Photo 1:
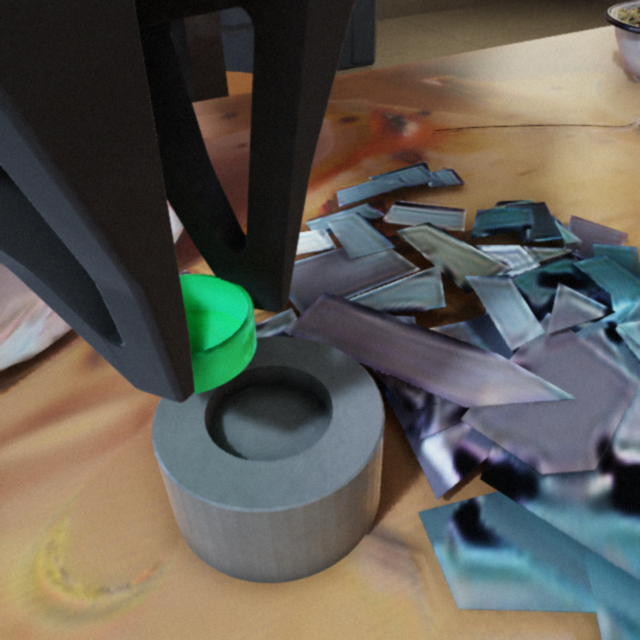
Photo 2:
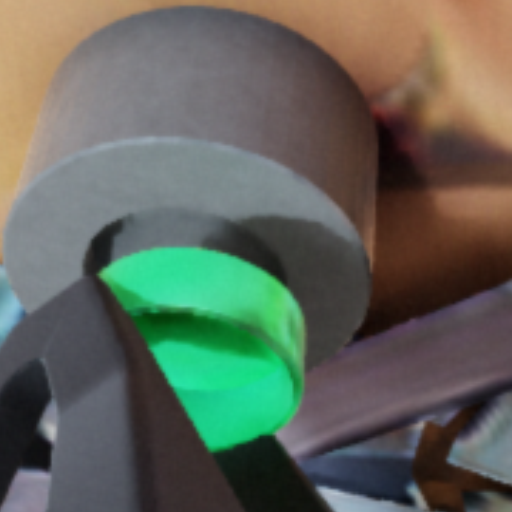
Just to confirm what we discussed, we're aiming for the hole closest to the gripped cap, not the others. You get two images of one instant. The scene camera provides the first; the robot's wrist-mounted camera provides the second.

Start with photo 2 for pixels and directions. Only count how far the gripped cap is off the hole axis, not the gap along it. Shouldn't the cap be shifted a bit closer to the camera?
No
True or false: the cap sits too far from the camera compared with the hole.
False
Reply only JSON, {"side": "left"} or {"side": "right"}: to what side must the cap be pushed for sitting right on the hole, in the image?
{"side": "left"}
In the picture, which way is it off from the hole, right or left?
right
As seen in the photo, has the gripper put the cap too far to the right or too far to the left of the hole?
It has put it too far to the right.
